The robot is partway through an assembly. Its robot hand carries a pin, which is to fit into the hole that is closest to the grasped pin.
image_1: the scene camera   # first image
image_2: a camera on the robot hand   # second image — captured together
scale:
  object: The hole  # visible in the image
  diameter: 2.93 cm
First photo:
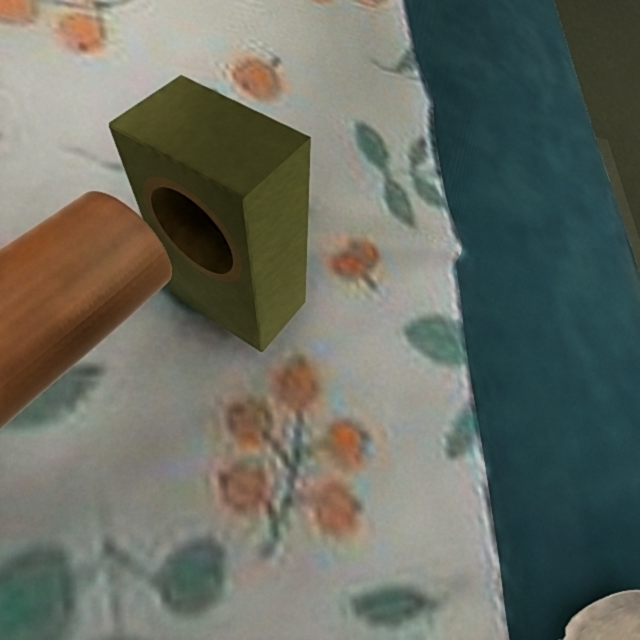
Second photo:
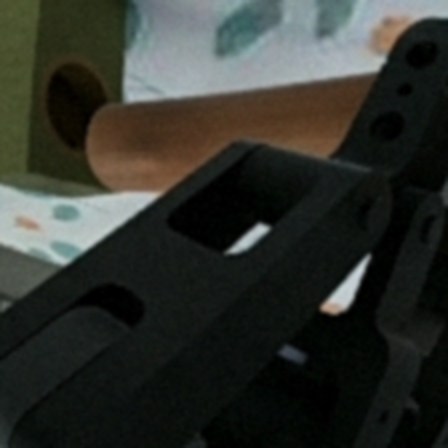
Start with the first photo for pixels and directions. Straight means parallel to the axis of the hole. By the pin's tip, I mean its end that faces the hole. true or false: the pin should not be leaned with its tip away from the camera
true
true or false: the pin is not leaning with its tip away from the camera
false
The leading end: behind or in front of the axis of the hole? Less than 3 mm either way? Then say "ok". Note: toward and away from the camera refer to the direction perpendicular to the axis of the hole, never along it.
In front
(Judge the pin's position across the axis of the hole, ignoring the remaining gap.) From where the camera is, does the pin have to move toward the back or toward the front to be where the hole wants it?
back
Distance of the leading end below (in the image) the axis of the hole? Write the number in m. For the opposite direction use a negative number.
-0.0085
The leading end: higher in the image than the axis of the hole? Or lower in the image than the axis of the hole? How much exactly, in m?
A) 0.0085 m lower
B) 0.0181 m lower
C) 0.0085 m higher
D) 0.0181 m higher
C
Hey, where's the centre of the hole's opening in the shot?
(191, 233)
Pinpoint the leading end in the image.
(132, 237)
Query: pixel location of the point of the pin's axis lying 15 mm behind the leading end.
(82, 277)
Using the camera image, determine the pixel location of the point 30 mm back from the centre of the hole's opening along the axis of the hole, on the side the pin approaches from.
(110, 305)
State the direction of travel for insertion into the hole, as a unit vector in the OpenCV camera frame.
[0.56, -0.69, 0.46]
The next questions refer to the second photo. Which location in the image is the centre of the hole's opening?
(79, 106)
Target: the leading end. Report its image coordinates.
(114, 147)
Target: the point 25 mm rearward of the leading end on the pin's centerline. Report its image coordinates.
(176, 143)
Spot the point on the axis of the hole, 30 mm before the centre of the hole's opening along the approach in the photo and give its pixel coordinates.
(148, 90)
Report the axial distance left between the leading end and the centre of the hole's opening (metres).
0.0185
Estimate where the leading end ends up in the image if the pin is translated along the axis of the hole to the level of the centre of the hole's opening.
(72, 154)
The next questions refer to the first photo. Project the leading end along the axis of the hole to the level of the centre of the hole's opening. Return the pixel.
(186, 192)
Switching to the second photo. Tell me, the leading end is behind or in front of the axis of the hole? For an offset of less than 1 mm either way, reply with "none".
In front
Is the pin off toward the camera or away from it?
toward
